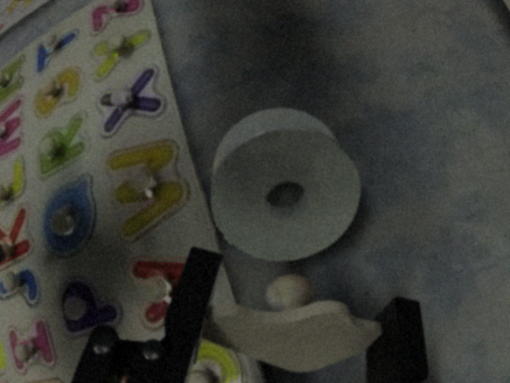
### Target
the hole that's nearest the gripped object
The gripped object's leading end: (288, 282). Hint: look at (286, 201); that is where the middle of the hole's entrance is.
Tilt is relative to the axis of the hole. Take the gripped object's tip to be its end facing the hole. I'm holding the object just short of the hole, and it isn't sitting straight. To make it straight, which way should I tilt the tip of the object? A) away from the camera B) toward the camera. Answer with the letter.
A
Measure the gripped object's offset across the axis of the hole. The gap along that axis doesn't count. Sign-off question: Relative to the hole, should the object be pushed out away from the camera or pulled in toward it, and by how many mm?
In toward the camera, 3.9 mm
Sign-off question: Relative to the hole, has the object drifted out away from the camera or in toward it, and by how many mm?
Out away from the camera, 3.9 mm
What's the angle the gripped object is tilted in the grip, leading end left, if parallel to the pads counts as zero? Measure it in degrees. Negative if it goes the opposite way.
+12
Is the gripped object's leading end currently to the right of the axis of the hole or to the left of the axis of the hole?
Left
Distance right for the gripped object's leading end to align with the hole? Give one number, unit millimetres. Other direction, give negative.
+4.7
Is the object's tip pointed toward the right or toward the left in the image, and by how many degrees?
Toward the right, 3°
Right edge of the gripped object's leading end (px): (308, 278)
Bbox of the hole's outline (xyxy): [264, 181, 309, 220]
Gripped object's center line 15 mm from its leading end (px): (295, 333)
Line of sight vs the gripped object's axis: 56°
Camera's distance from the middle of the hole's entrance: 11.8 cm
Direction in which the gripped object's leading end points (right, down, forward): [-0.08, -0.71, 0.70]
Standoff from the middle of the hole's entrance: 34.3 mm
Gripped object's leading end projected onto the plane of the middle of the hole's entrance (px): (275, 214)
